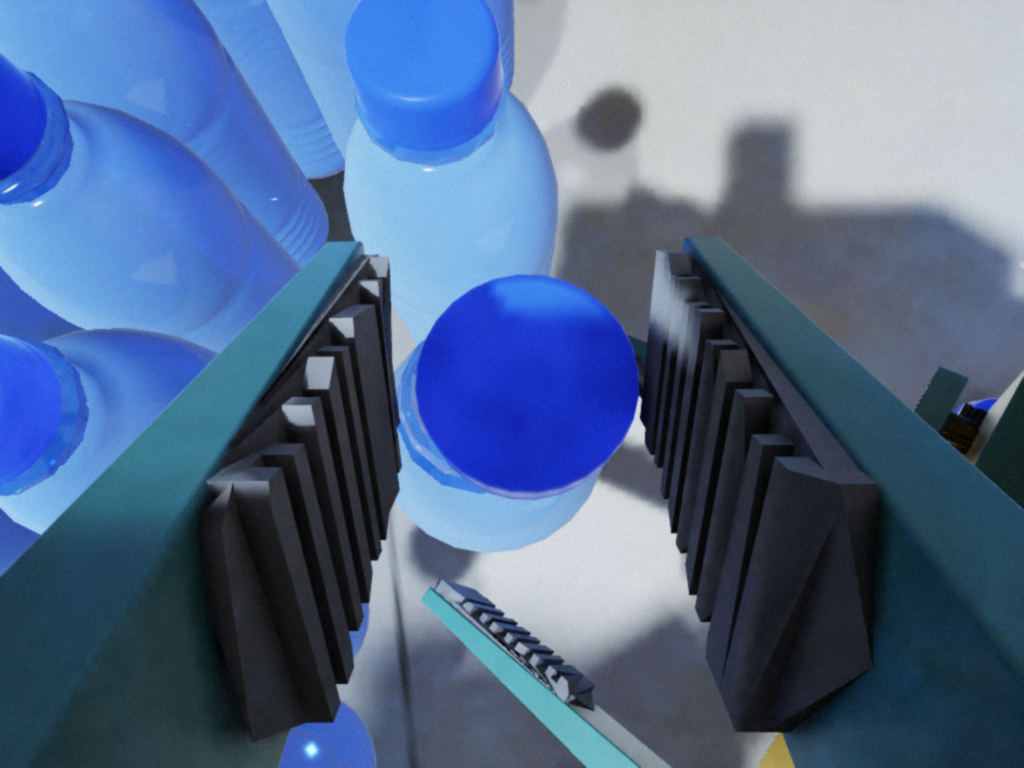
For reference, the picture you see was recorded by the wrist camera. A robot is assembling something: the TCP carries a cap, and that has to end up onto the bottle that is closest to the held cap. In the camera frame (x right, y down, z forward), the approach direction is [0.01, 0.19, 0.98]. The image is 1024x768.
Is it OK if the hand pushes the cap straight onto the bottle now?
Not yet. Move the cap 7.9 mm left and 2.8 mm up in the image. Then push it straight on.
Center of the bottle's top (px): [475, 390]
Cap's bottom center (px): [526, 397]
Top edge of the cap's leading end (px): [525, 301]
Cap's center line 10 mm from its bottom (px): [526, 383]
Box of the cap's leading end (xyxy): [425, 301, 627, 500]

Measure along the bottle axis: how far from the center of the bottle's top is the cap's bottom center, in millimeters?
Unclear from nearly end-on: roughly 1 to 12 mm. A look from the side would settle it.
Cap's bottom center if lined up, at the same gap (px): [471, 378]
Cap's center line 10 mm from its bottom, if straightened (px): [527, 384]
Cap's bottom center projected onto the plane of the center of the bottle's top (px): [525, 408]
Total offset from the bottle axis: 8.4 mm
